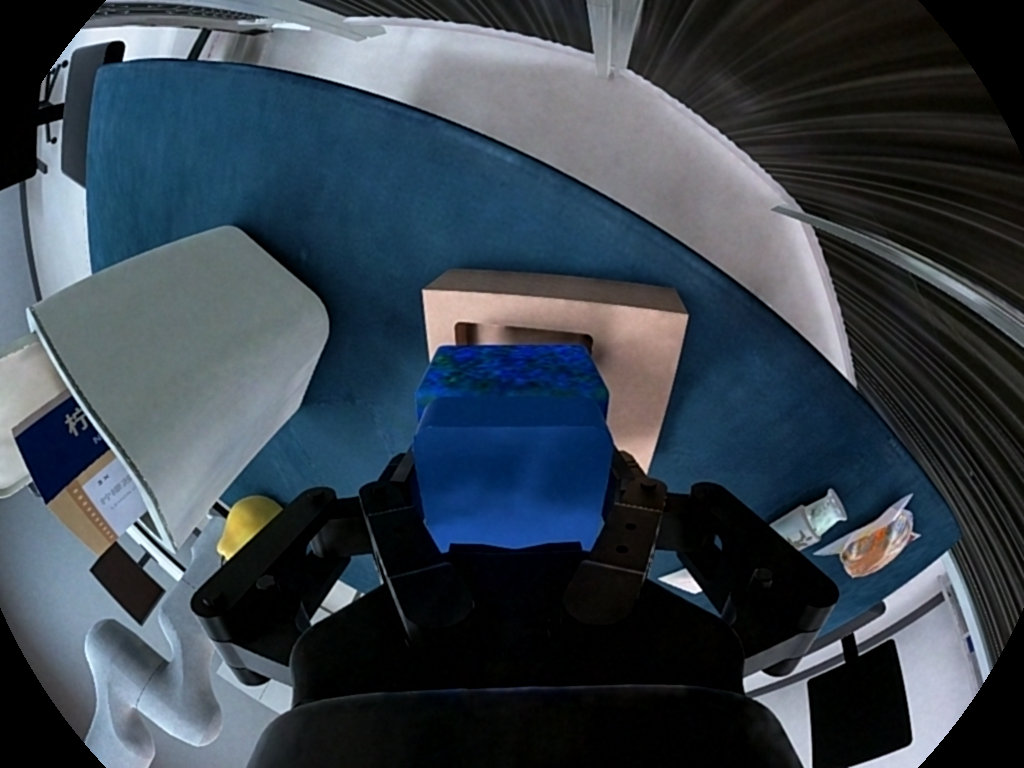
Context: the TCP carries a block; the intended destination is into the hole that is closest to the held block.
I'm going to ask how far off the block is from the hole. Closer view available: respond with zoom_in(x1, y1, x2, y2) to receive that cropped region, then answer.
zoom_in(350, 330, 640, 620)
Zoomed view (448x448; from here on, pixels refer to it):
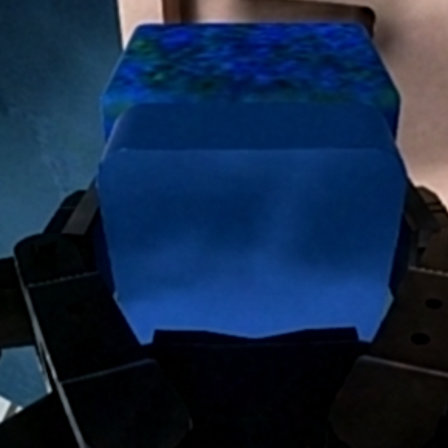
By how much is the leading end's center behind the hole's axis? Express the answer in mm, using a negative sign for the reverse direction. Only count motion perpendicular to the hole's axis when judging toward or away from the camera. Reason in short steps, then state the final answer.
Leading end at (250, 126), hole at (263, 89)
Gap along the axis ≈ 20.0 mm
Pushed straight in, it lands at (263, 89)
Its miss has a component of 0.8 px away from the viewer
Scale that way ≈ 2.56 px/mm
Offset = 0.8 / 2.56 = 0.3 mm
Answer: 0.3
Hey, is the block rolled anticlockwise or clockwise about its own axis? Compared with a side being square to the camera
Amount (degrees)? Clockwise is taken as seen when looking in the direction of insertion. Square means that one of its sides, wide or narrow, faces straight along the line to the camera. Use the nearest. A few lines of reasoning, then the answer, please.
Across its leading end, its midline runs from (141, 126) to (358, 125)
Square to the camera, that would run from (141, 127) to (358, 124)
So it's rolled about 1° clockwise
Answer: 1 degree clockwise
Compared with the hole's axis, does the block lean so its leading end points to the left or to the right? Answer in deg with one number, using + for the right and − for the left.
-10
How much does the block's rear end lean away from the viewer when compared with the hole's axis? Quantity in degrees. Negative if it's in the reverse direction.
-11
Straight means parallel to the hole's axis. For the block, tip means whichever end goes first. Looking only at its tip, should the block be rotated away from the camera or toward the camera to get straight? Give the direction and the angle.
Toward the camera, 11°
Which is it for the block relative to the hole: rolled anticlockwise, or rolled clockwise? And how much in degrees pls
1 degree anticlockwise
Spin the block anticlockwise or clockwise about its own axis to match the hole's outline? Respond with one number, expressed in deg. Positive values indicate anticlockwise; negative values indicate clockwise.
-1
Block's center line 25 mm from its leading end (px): (250, 174)
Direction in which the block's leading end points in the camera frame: [-0.01, -0.43, 0.90]
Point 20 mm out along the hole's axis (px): (250, 125)
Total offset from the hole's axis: 0.3 mm
